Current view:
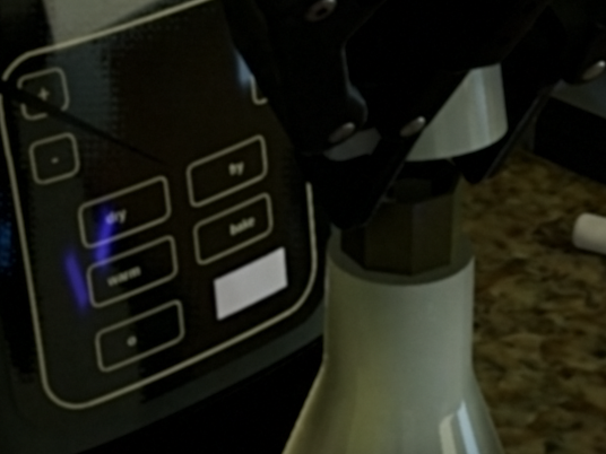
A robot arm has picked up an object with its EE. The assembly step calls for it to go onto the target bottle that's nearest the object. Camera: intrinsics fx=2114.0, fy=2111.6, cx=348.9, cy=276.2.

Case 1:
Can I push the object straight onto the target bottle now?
Not yet. Tilt the object's top 7.6° right and 8.5° towards the camera, pivoting on its lower end. Shift the object 0.0053 m left and 0.0050 m away from the camera. Then slide it straight on.

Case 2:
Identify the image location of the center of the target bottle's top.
[402, 175]

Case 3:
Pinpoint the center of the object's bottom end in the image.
[430, 133]

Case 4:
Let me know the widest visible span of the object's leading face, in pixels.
153

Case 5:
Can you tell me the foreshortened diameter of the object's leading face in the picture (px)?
48

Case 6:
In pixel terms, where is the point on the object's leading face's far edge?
[431, 110]

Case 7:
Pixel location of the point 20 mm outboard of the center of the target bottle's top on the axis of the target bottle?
[404, 87]

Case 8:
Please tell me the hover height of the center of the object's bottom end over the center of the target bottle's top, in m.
0.0123

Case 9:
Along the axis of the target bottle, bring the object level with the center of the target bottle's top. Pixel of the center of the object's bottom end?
[428, 187]
